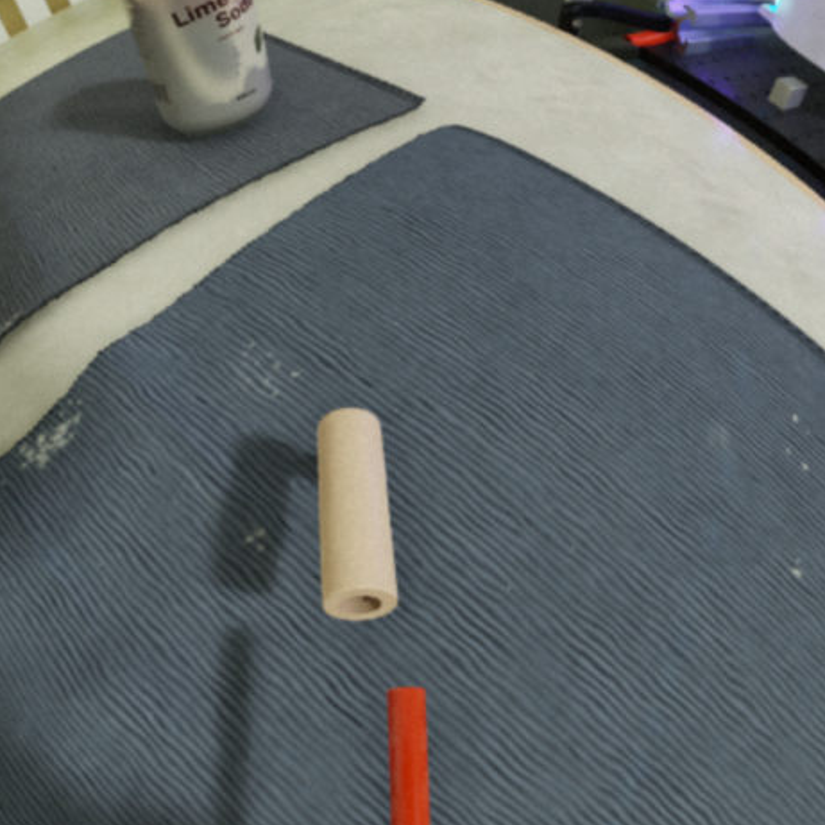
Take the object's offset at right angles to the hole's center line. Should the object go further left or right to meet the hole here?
left
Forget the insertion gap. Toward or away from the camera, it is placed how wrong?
Too much toward the camera
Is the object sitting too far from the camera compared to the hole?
No
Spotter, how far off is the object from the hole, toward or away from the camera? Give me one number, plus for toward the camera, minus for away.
+7 mm
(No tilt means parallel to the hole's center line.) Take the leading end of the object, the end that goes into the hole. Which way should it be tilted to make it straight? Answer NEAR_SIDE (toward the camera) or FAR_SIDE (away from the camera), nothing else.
FAR_SIDE
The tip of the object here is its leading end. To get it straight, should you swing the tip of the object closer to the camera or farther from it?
farther
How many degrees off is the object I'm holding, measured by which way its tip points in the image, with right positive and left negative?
4°
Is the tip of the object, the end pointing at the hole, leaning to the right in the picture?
Yes
